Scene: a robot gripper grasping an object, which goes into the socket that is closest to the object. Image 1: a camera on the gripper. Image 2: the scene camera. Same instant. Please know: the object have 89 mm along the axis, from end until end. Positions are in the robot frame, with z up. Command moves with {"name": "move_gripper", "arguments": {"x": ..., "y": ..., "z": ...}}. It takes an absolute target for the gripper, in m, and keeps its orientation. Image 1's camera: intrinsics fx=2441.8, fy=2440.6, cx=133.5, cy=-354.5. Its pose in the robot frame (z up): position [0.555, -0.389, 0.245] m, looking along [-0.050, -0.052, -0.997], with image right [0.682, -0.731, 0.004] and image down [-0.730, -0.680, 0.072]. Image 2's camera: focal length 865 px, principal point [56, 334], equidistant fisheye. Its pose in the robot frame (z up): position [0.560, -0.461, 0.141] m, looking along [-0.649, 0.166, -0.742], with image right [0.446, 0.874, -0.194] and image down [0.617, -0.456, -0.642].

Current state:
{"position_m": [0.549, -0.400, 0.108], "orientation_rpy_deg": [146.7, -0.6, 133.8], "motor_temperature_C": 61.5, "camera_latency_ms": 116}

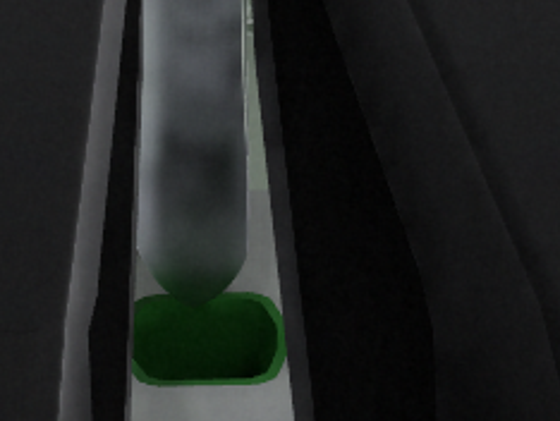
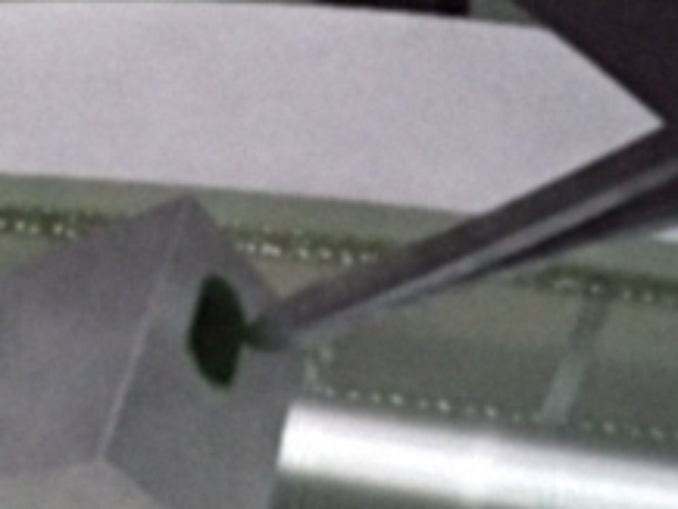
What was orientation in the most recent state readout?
[146.7, -0.6, 133.8]

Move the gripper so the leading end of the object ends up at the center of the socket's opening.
{"name": "move_gripper", "arguments": {"x": 0.548, "y": -0.402, "z": 0.109}}
